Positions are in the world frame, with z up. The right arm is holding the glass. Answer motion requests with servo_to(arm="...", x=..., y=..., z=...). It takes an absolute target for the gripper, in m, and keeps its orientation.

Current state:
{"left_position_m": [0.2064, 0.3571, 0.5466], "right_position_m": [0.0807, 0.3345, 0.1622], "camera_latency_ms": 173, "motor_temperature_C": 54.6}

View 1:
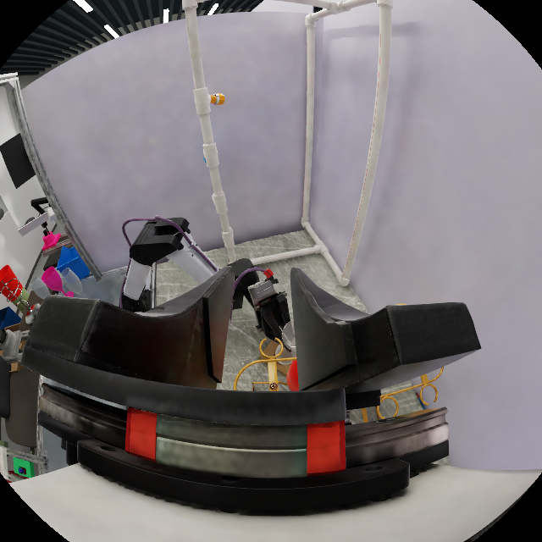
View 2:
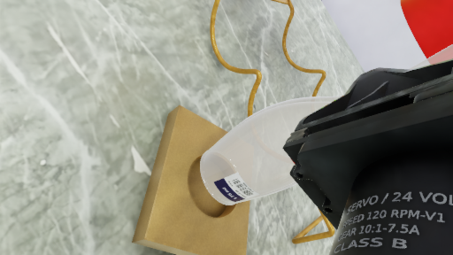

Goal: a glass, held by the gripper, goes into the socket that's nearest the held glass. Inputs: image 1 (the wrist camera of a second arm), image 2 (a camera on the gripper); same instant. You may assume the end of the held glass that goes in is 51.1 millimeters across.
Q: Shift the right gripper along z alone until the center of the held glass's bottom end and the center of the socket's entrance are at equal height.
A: servo_to(arm="right", x=0.0807, y=0.3345, z=0.1549)
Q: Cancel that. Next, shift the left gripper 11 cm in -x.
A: servo_to(arm="left", x=0.0964, y=0.3571, z=0.5466)
